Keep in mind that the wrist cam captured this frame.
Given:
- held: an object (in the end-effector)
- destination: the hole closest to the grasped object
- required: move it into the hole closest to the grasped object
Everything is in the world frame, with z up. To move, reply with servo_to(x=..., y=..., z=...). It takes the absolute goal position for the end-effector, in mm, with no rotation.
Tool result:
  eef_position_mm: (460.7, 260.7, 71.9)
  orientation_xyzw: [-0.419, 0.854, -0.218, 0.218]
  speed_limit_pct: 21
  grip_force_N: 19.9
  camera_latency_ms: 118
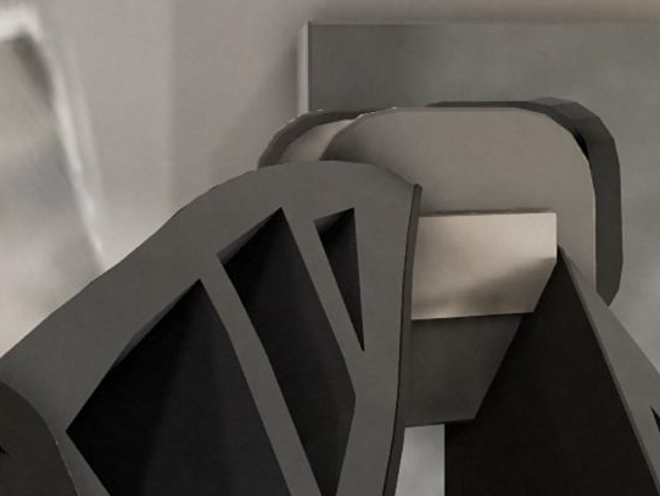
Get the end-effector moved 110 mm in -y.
servo_to(x=460.7, y=150.7, z=71.9)
